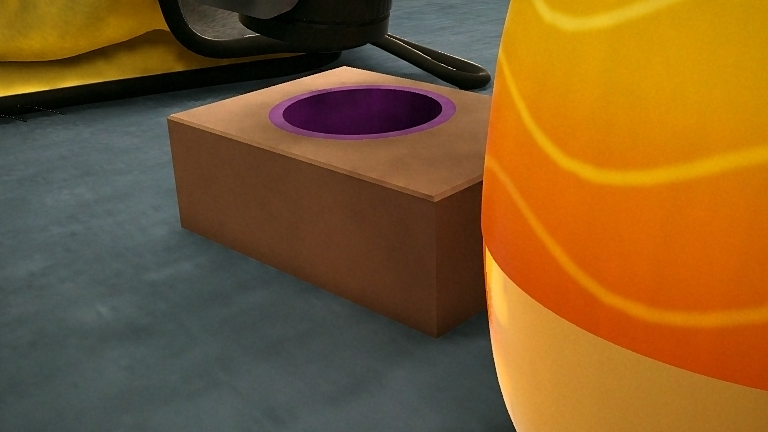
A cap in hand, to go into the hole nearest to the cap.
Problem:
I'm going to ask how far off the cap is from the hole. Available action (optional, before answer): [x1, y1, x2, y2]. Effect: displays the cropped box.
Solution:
[160, 0, 590, 430]
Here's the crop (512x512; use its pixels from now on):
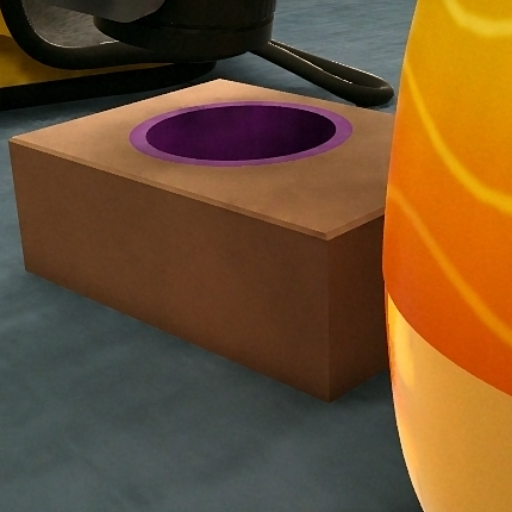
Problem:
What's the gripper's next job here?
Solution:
Tilt the cap's tail end 8° to the left and 6° further from the camera, pivoting on its leading end. Move the cap 8.5 mm to the right and 5.4 mm nearer to the camera. Then push it straight in.
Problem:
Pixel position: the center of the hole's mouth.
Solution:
(241, 130)
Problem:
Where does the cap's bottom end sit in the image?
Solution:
(183, 28)
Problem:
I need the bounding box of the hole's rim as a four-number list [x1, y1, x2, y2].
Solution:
[146, 105, 336, 160]
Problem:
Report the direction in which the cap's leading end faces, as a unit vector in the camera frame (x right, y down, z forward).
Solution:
[-0.11, 0.87, 0.47]
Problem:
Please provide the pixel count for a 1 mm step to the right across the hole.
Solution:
6.1
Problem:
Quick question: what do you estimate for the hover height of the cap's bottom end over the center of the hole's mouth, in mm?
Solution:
16.1 mm
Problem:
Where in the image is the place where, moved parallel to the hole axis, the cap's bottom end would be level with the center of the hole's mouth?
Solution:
(189, 124)
